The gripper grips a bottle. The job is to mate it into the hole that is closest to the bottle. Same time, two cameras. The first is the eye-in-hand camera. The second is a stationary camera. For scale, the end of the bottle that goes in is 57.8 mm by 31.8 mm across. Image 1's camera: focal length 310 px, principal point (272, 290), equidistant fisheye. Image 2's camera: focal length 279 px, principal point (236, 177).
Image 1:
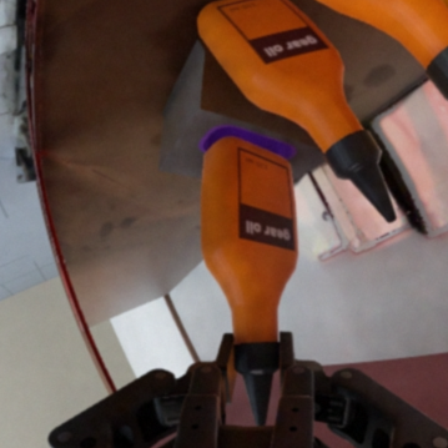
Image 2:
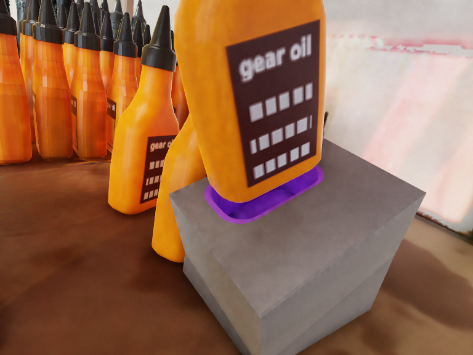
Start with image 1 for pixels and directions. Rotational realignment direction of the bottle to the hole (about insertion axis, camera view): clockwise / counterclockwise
counterclockwise
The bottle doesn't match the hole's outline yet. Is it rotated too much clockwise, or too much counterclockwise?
It's rotated too much clockwise.
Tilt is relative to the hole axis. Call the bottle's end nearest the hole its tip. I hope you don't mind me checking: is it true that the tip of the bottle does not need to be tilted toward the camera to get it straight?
No
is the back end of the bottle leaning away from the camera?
no
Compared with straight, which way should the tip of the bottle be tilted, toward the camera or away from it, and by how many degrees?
Toward the camera, 6°
